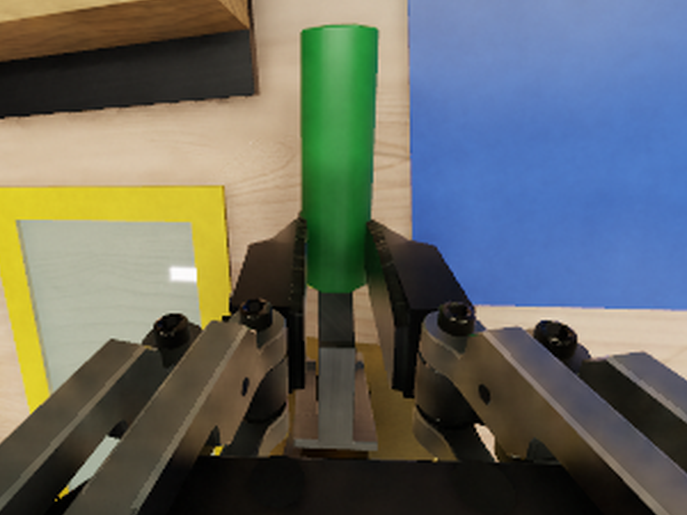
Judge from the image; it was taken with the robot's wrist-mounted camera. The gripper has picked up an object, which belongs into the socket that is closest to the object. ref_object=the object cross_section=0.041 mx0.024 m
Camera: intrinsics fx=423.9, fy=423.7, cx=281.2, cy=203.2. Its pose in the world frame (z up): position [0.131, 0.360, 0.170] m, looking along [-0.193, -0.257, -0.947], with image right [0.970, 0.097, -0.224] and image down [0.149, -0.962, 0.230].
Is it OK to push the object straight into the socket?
Not yet. Twist the object 9° clockwise, as seen from its tail end. Then guide it straight in.

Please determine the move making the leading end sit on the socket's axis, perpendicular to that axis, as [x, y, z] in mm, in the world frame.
[-0.1, 0.0, 0.2]

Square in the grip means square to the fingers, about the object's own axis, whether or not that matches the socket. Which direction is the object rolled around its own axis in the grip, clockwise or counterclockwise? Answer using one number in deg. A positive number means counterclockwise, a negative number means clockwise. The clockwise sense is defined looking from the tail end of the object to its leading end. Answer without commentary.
0

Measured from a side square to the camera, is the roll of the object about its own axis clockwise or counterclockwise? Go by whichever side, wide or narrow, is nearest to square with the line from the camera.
Counterclockwise
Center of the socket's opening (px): (331, 416)
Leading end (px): (332, 399)
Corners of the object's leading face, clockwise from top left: (297, 360), (361, 362), (377, 451), (293, 447)
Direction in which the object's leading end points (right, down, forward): [0.01, 0.97, 0.26]
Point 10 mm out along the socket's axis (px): (331, 390)
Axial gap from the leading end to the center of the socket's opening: 7 mm
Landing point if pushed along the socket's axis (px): (331, 416)
